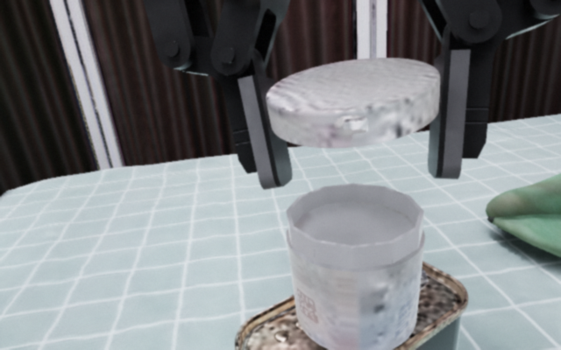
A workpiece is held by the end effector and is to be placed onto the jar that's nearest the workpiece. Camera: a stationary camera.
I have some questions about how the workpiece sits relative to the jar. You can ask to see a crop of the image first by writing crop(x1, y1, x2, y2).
crop(220, 20, 480, 280)
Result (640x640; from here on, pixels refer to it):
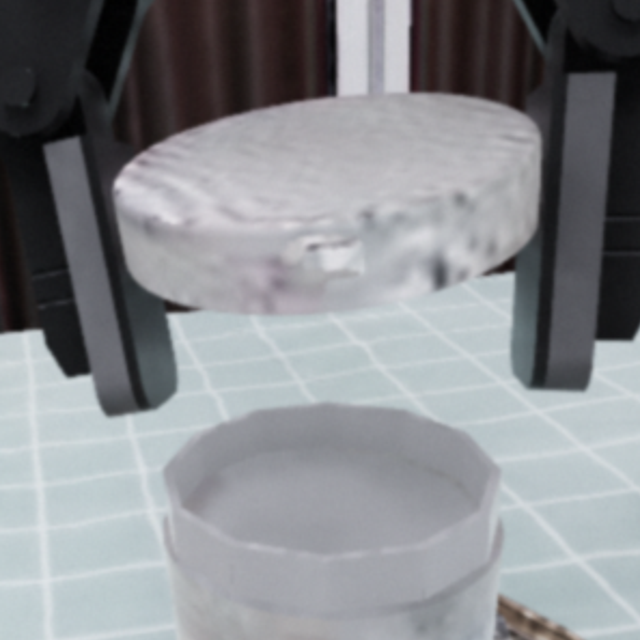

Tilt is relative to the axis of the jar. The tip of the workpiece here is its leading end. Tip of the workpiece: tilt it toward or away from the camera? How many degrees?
Toward, 7°

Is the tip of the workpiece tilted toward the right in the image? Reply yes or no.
yes

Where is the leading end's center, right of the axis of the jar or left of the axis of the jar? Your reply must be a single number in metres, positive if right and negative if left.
0.0003

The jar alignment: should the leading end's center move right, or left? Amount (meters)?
left, 0.0003 m

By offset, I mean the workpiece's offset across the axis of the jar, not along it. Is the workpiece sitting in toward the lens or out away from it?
out

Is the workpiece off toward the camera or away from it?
away

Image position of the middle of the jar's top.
[326, 469]

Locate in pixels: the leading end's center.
[323, 227]

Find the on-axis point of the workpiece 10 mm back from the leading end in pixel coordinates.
[317, 155]

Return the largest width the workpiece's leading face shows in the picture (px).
415 px

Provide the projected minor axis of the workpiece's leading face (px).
148 px

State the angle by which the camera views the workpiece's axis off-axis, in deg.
69°

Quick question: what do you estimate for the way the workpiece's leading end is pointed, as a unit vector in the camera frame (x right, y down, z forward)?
[0.17, 0.87, 0.47]

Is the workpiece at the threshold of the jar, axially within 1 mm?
no

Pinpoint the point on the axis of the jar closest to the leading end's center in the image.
[321, 231]
